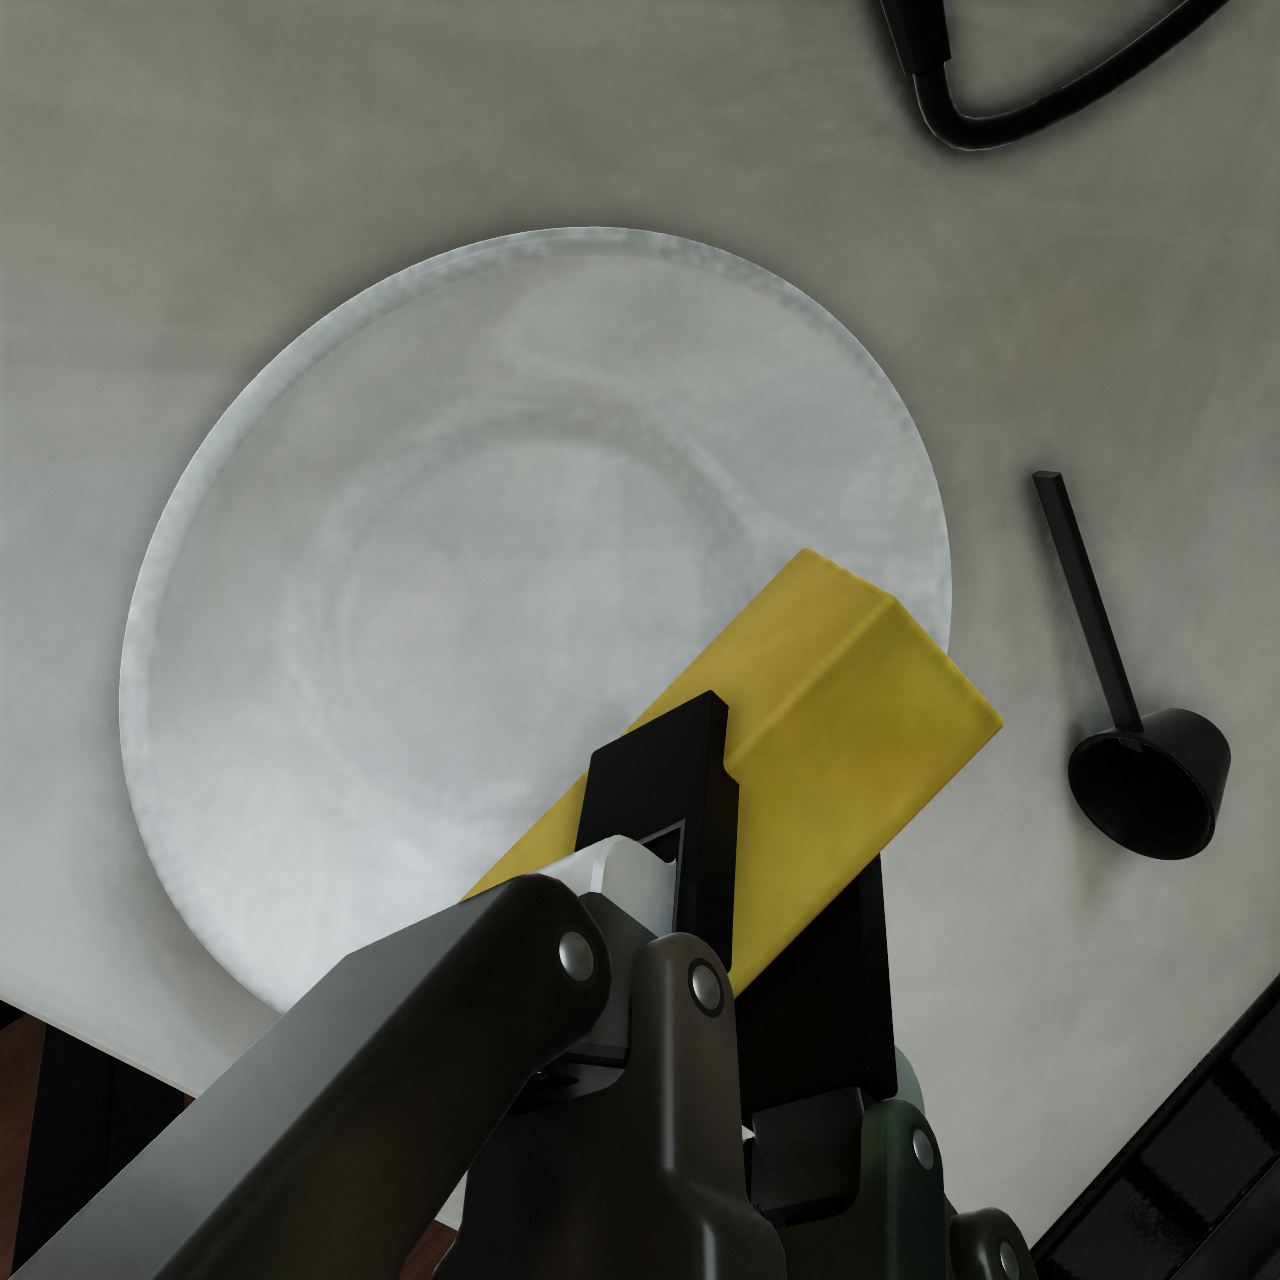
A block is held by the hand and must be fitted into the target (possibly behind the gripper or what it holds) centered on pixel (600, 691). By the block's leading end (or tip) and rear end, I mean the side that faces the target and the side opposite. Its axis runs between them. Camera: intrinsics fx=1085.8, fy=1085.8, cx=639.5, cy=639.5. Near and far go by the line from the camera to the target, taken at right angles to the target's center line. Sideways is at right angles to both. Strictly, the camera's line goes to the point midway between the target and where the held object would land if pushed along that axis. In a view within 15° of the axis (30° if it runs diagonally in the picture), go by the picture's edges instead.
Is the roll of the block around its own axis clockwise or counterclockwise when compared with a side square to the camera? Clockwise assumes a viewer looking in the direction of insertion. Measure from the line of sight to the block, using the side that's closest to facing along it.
counterclockwise

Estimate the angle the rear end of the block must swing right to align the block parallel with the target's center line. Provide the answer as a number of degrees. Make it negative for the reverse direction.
4

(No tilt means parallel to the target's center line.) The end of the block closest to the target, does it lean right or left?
It leans right.

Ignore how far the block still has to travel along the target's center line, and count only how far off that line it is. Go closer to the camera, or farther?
Closer.

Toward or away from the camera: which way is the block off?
Away from the camera

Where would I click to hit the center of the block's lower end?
(667, 799)

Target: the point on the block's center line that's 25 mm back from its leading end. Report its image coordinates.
(729, 887)

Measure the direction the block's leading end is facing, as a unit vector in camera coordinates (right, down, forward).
[-0.31, -0.33, 0.89]

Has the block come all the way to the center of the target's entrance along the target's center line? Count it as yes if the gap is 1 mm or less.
no

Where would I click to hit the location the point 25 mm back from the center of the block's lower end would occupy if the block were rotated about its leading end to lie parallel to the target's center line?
(742, 883)

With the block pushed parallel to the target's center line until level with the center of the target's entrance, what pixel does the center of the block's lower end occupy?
(636, 765)
